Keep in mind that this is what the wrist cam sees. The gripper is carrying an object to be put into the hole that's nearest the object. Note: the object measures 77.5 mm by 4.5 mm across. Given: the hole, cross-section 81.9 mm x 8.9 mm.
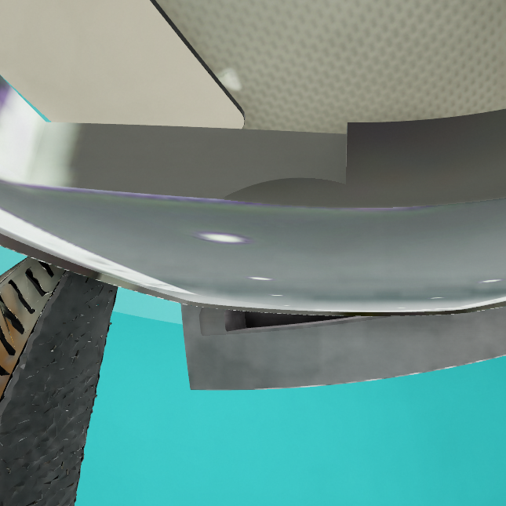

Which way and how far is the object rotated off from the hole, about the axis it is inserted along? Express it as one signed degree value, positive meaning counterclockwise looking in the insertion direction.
-9°
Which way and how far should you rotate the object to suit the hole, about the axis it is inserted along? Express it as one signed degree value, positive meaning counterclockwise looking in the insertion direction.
+9°
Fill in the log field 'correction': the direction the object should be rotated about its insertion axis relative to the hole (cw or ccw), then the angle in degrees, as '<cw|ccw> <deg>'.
ccw 9
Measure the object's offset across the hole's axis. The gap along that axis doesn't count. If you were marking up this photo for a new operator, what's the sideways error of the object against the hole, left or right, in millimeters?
Left, 1.7 mm
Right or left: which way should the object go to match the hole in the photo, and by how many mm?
Right, 1.7 mm
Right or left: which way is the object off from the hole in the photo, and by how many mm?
Left, 1.7 mm
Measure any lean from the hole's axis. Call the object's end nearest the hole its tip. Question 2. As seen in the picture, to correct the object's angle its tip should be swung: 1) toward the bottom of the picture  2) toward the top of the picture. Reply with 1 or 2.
2
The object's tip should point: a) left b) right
b
